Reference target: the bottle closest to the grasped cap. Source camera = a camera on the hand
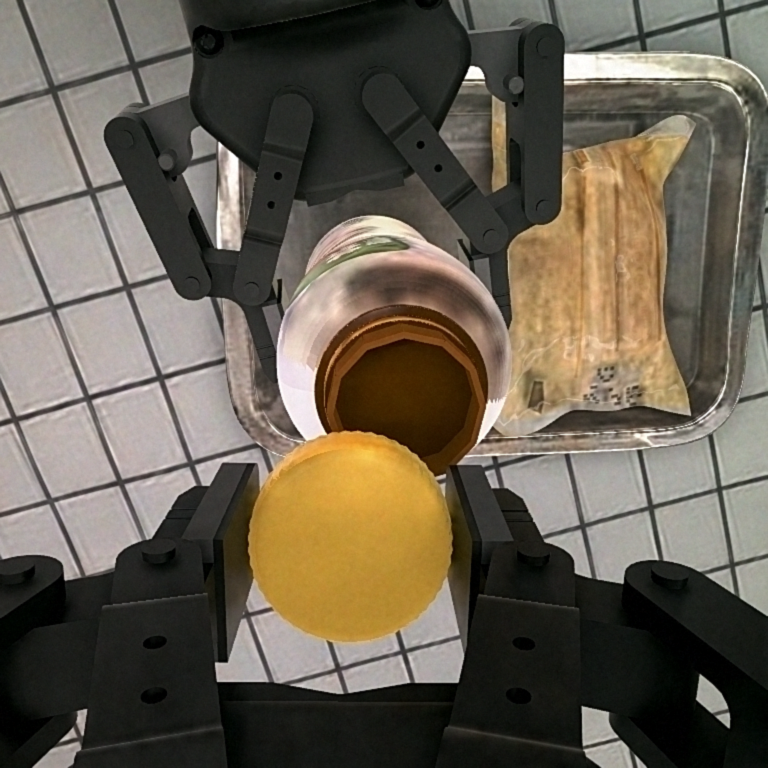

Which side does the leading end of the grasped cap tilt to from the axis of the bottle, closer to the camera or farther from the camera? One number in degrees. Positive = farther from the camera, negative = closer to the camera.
9
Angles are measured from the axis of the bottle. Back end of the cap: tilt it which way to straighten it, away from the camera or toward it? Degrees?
Away from the camera, 9°
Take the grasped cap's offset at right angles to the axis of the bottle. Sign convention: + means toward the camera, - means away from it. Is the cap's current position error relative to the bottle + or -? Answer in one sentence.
The error is -.
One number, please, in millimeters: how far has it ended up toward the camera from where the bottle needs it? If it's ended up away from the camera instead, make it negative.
-19.2 mm
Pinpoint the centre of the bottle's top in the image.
(406, 410)
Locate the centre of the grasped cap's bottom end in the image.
(351, 526)
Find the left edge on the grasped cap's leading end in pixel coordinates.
(254, 538)
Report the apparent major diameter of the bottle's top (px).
159 px
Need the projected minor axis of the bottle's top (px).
149 px
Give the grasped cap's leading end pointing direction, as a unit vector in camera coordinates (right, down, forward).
[-0.03, -0.10, 0.99]
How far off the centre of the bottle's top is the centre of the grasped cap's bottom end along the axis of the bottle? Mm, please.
12.4 mm
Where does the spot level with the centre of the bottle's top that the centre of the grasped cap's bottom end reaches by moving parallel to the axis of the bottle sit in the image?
(351, 501)
